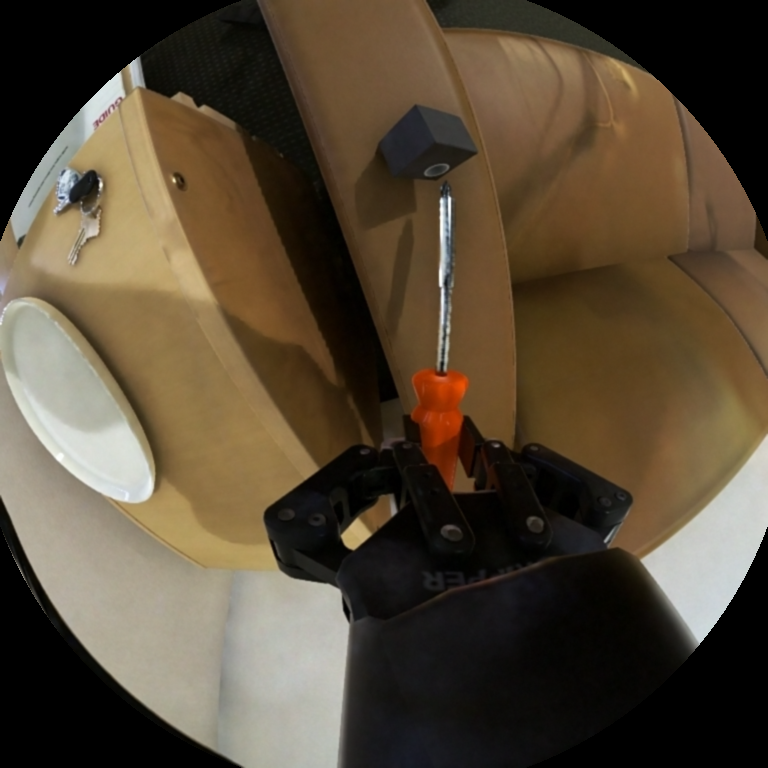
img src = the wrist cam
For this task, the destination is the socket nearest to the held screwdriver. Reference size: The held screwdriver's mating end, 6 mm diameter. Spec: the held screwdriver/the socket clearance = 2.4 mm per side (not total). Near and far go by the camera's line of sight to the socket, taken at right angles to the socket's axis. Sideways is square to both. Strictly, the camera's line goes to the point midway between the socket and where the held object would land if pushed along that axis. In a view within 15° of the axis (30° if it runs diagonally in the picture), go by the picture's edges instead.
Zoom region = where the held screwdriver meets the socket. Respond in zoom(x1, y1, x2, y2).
zoom(410, 150, 510, 250)
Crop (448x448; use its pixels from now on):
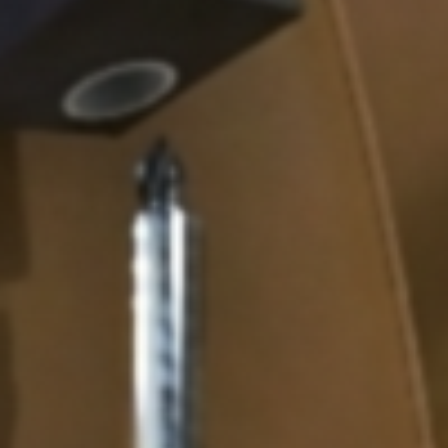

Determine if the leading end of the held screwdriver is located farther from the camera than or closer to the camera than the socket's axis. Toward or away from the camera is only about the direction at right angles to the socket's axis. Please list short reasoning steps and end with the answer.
Leading end at (162, 136), socket at (120, 90)
Gap along the axis ≈ 4.1 mm
Pushed straight in, it lands at (149, 107)
Its miss has a component of 24.8 px farther from the camera
Scale that way ≈ 3.38 px/mm
Offset = 24.8 / 3.38 = 7.3 mm
Answer: farther

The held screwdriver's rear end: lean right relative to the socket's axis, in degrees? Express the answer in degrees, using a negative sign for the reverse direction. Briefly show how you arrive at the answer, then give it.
Leading end at (162, 136)
30 mm back along its center line: (164, 376)
If it were straight, that would be at (254, 366)
The difference has a component of 88.2 px left
At about 8.8 px/mm, that's 88.2 / 8.8 = 10.0 mm
Its rear end leans asin(10.0 / 30) = 19° that way, so its leading end points right
Answer: -19

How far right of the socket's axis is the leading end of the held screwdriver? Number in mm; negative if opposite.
+2.3

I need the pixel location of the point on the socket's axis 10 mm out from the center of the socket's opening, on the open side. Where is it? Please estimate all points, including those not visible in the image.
(152, 165)

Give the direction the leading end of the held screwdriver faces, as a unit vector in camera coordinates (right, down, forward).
[0.01, -0.94, -0.33]

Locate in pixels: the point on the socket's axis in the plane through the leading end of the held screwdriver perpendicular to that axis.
(133, 121)
